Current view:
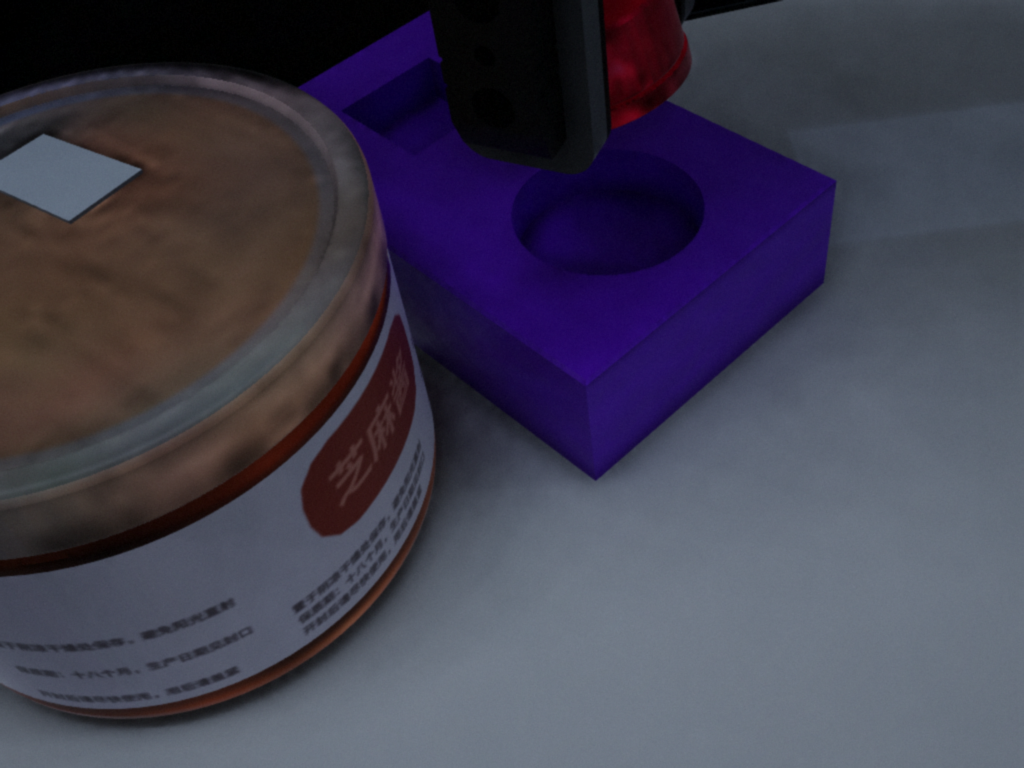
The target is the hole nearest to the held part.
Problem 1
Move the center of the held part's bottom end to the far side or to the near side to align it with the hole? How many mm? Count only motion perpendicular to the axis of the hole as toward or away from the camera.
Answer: 4 mm to the near side
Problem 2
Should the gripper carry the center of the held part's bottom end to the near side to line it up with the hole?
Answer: Yes
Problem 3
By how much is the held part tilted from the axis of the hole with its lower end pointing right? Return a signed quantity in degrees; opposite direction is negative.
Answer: 13
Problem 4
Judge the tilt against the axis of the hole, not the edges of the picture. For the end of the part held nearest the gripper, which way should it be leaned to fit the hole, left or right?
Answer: right
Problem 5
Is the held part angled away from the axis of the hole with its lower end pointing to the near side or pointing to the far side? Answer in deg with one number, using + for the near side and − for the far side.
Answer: 6
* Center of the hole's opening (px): (606, 208)
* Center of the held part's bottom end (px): (597, 84)
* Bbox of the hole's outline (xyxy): [511, 149, 703, 274]
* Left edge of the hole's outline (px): (509, 217)
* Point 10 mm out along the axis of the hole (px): (603, 161)
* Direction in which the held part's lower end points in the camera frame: [0.33, 0.69, 0.64]
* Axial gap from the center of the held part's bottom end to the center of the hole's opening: 22 mm
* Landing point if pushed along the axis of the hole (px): (605, 195)
